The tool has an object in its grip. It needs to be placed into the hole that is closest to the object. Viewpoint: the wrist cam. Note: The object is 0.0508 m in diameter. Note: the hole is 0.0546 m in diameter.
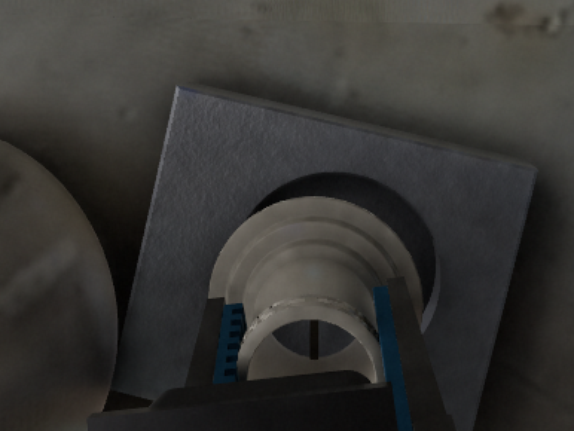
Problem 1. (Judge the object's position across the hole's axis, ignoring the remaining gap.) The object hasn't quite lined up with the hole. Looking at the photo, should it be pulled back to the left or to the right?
It should be pulled back to the right.
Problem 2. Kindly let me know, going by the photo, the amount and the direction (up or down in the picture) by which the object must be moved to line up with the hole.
Up, 0.6 mm
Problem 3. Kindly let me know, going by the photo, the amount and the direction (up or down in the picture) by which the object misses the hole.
Down, 0.6 mm
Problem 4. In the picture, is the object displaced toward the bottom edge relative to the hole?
Yes
